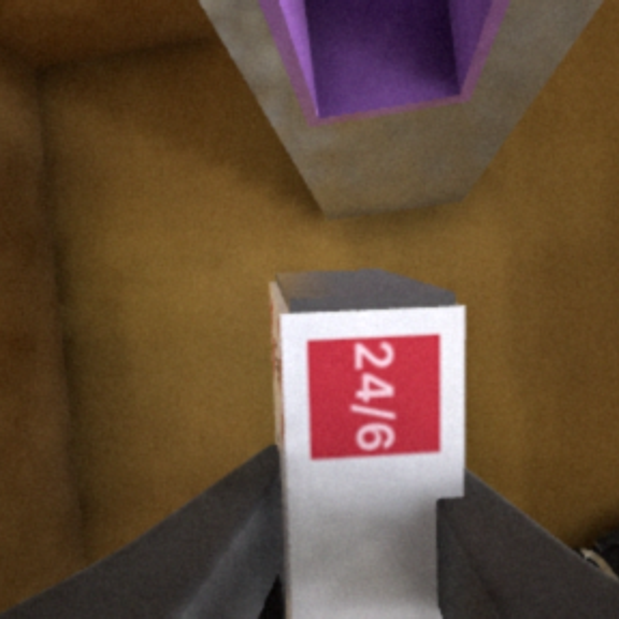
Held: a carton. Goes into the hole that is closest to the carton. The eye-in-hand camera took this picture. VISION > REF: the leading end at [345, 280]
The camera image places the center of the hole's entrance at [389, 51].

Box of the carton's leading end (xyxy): [269, 268, 466, 299]
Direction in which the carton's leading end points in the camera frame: [-0.03, -0.99, -0.13]
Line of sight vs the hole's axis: 67°
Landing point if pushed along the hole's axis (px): [320, 79]
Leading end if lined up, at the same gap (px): [416, 268]
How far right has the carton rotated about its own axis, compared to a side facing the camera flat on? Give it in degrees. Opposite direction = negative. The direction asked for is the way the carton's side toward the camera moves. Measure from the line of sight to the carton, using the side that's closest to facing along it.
9
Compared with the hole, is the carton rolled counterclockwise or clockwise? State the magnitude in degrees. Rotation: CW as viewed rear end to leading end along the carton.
Clockwise, 12°
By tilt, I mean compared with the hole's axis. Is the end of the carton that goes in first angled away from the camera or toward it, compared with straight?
toward
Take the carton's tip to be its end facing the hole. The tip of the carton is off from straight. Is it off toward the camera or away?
toward
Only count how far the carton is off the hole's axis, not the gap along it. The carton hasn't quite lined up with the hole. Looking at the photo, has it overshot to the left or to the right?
It has overshot to the left.
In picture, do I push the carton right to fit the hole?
Yes
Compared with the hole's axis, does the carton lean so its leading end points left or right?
Right
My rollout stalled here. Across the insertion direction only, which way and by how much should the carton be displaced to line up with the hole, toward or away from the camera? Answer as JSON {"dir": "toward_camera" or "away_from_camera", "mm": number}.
{"dir": "toward_camera", "mm": 3.6}
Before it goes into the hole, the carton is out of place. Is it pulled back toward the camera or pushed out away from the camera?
Pushed out
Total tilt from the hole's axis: 10°
